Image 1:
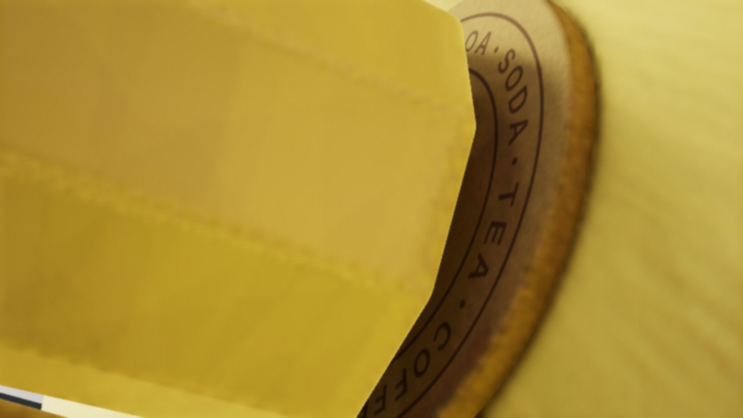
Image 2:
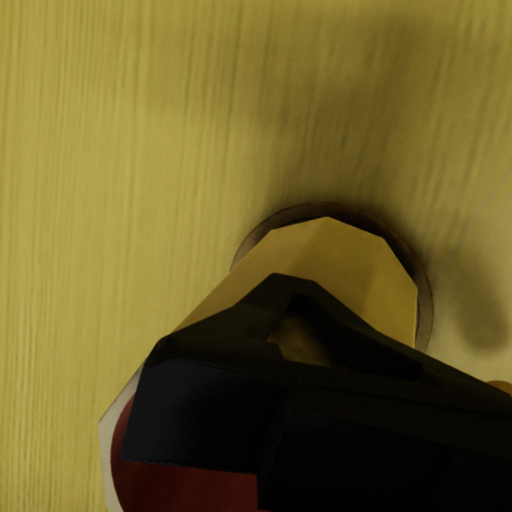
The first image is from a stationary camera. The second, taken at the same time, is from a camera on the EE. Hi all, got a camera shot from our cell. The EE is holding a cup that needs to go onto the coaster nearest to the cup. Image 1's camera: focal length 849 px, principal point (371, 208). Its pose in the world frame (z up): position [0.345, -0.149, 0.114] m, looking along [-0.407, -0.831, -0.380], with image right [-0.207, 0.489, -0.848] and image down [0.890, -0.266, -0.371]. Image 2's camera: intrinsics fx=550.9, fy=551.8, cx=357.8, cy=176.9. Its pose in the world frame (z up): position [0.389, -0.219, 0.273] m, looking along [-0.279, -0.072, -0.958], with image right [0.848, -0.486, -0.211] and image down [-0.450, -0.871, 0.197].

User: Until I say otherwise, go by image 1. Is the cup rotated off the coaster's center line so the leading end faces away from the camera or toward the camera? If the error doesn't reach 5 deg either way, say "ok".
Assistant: ok
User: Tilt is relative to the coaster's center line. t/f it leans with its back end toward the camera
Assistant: false
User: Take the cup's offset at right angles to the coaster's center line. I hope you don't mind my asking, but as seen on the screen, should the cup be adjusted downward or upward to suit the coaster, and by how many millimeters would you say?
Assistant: Upward, 3 mm
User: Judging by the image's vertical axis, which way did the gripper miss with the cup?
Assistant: Down
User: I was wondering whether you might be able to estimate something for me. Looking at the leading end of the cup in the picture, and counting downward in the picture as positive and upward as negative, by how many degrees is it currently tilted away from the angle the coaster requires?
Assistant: -3.6°
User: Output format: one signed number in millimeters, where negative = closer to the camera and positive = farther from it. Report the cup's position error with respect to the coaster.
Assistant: -6
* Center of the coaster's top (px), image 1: (392, 219)
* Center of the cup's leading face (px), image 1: (356, 224)
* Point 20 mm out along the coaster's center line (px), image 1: (299, 179)
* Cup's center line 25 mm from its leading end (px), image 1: (225, 178)
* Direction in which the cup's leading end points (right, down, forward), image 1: [0.88, 0.32, 0.35]
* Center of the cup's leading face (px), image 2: (326, 304)
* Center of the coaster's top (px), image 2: (325, 308)
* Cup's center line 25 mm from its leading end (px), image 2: (313, 333)
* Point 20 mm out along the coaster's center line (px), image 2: (312, 328)
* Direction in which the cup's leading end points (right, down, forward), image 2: [0.15, -0.23, 0.96]
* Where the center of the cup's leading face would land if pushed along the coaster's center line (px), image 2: (331, 296)
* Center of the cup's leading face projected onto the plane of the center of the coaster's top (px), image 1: (396, 241)
